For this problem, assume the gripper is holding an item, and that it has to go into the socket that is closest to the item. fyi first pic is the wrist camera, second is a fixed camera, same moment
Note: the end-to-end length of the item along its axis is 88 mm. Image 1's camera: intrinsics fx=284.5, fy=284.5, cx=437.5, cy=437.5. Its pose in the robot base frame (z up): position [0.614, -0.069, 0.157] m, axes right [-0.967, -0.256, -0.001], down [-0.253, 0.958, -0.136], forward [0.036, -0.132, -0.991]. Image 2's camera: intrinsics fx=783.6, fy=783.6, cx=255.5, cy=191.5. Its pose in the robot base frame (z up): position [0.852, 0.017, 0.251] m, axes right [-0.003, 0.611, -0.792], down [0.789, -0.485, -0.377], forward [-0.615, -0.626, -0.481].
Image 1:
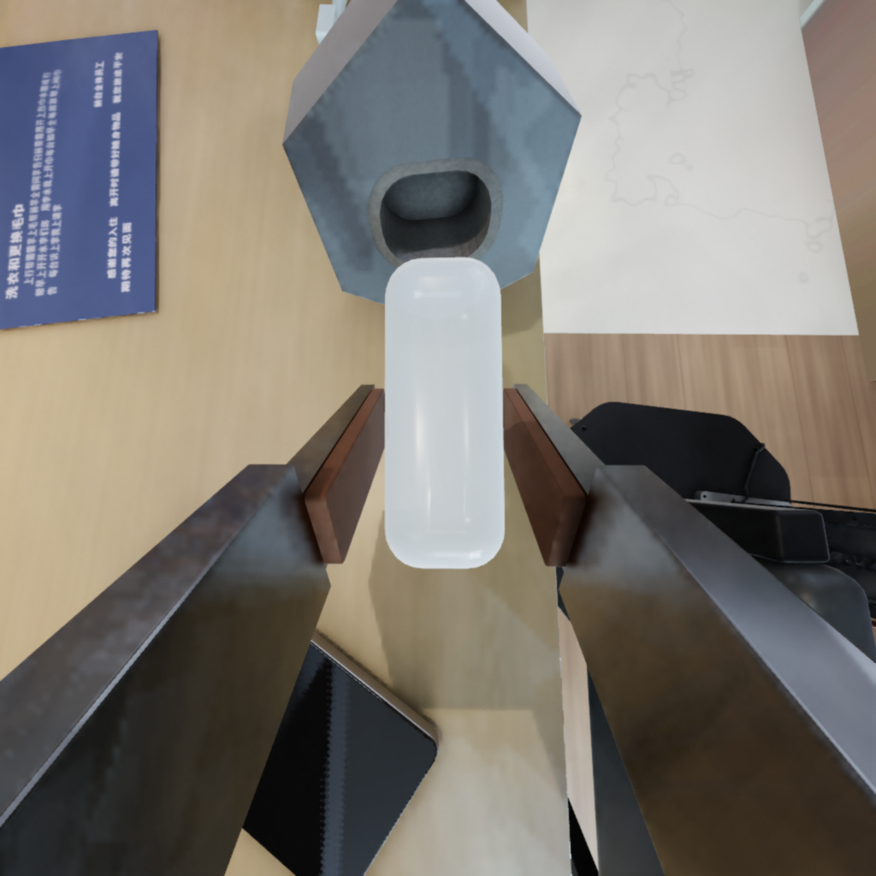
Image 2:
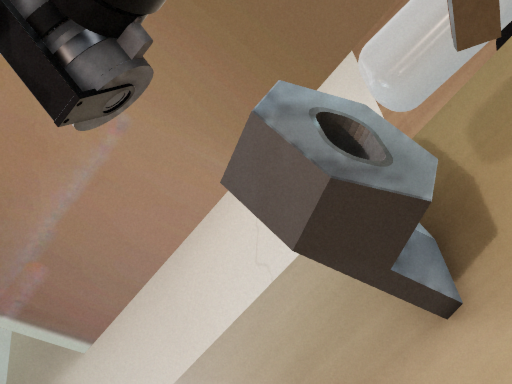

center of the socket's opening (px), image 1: (436, 223)
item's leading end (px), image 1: (442, 268)
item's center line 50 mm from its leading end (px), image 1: (443, 432)
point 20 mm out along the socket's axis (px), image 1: (442, 266)
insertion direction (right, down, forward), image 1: [-0.10, -0.93, 0.36]
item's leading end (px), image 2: (373, 92)
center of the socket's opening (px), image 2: (350, 135)
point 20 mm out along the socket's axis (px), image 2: (372, 93)
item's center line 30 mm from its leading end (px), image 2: (429, 38)
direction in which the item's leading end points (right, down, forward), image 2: [-0.66, 0.64, 0.39]
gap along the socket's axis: 21 mm
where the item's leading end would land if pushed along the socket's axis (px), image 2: (350, 135)
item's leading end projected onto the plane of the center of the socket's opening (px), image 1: (435, 224)
